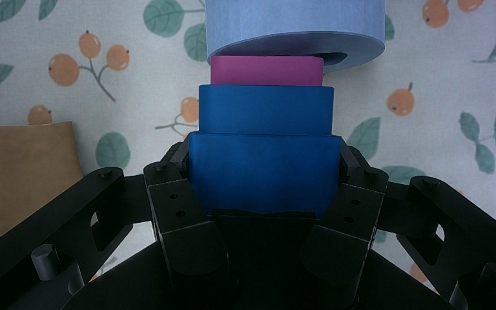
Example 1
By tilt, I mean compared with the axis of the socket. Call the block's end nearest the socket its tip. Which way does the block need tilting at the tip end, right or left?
Left
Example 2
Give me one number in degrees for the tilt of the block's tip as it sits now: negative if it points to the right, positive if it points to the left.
-4°
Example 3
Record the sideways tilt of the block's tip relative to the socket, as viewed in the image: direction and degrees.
Right, 4°
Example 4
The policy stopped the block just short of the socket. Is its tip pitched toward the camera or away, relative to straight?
Its tip is pitched toward the camera.
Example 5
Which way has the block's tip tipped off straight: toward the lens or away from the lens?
Toward the lens, by 3°.
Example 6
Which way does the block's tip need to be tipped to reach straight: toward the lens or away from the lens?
Away from the lens, by 3°.
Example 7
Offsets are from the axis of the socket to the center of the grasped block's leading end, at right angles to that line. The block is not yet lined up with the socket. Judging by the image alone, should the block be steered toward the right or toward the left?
Toward the right
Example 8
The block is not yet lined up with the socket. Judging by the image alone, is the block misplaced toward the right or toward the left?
Toward the left
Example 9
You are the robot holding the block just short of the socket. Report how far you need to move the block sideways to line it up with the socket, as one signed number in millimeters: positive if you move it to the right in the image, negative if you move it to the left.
+14.8 mm
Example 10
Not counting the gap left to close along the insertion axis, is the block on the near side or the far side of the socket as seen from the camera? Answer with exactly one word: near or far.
near
